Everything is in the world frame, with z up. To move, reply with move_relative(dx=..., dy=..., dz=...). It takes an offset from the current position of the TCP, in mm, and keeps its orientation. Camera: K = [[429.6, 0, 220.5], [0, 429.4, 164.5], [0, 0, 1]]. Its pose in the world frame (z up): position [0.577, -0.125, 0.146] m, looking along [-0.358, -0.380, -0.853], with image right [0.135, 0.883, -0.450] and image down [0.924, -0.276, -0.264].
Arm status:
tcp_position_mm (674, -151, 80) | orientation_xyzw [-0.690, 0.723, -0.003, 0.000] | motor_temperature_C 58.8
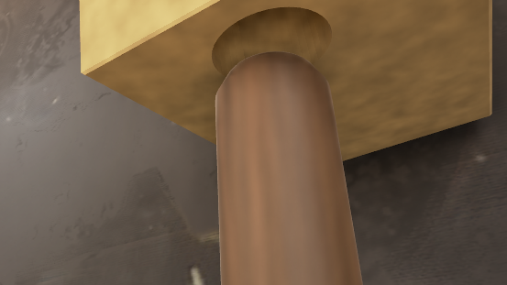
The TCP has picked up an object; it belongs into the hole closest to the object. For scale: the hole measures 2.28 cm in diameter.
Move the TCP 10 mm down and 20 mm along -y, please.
move_relative(dx=0, dy=-20, dz=-10)
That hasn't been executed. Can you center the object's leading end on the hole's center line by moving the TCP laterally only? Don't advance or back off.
move_relative(dx=0, dy=3, dz=4)
